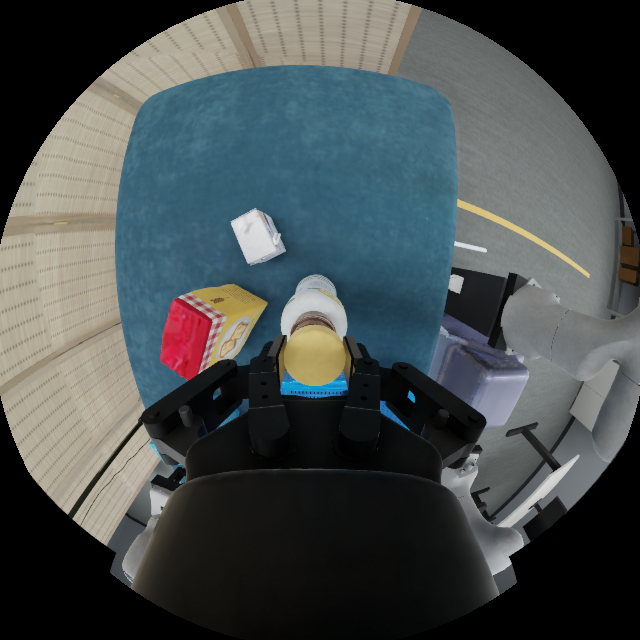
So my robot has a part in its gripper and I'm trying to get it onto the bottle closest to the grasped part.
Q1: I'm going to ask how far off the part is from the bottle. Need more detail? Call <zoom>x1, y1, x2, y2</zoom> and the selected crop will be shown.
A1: <zoom>260, 290, 360, 390</zoom>
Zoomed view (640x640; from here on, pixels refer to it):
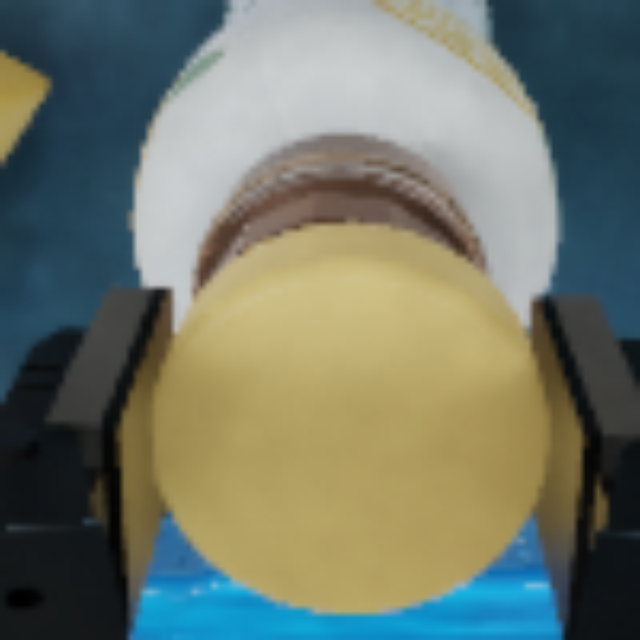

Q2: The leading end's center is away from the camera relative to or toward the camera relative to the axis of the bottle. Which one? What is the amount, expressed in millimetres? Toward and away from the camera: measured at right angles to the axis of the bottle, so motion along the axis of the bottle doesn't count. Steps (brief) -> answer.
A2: Leading end at (351, 395), bottle at (338, 352)
Gap along the axis ≈ 18.8 mm
Pushed straight on, it lands at (353, 329)
Its miss has a component of 23.7 px toward the camera
Scale that way ≈ 7.63 px/mm
Offset = 23.7 / 7.63 = 3.1 mm
Final answer: 3.1 mm toward

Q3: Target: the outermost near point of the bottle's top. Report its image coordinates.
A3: (344, 216)

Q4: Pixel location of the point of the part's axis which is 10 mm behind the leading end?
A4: (349, 437)

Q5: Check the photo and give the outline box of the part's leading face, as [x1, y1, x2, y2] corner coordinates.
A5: [166, 219, 537, 553]

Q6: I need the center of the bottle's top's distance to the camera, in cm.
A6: 17.6 cm

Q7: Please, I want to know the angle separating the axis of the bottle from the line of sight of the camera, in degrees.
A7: 23

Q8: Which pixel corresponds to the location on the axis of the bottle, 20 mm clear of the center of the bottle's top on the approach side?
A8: (334, 425)
